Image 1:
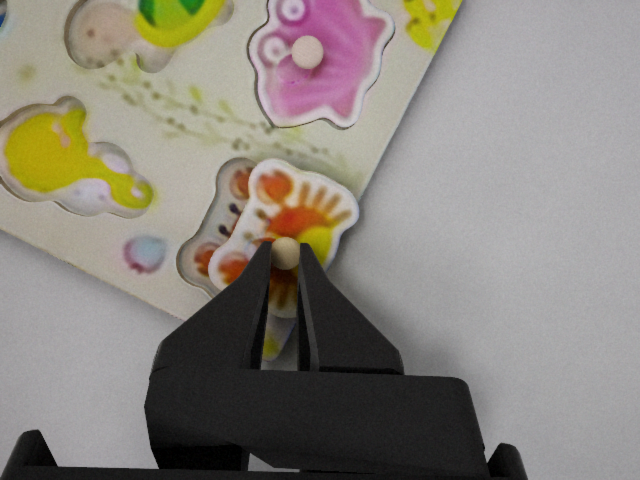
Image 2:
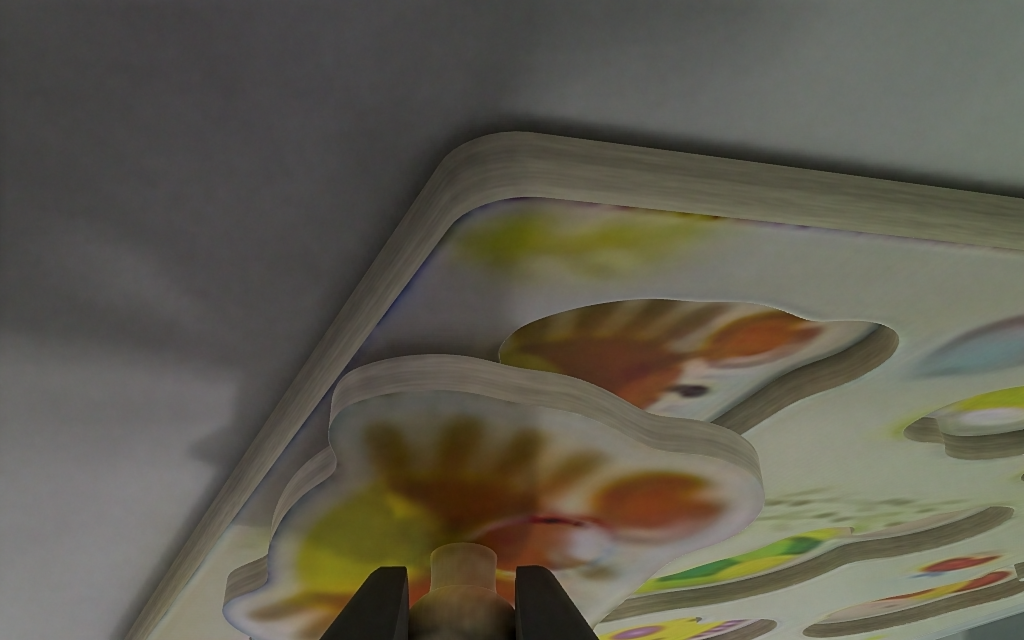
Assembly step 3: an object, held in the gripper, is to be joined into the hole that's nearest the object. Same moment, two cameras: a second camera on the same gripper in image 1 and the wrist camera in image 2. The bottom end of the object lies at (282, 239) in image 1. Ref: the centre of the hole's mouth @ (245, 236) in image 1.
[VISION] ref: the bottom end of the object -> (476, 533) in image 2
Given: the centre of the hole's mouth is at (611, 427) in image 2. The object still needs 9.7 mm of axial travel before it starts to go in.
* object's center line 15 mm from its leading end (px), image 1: (282, 251)
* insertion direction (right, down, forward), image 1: [0.05, -0.05, 1.00]
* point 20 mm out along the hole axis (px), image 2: (645, 609)
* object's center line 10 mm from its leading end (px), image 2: (475, 622)
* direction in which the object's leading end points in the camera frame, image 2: [-0.01, -0.78, 0.62]
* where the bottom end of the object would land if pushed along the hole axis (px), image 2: (465, 446)
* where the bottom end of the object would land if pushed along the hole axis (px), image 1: (285, 237)
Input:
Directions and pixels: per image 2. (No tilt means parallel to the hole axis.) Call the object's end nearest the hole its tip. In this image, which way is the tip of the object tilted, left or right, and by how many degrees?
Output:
Right, 7 degrees
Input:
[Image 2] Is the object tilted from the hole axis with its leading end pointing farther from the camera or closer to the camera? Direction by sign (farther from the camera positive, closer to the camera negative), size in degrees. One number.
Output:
14
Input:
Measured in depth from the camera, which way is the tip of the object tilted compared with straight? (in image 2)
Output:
Away from the camera
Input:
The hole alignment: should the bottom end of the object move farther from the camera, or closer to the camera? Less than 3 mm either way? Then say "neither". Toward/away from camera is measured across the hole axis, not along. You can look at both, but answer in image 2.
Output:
neither
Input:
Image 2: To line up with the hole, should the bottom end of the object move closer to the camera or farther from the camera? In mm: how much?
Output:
farther, 1.2 mm
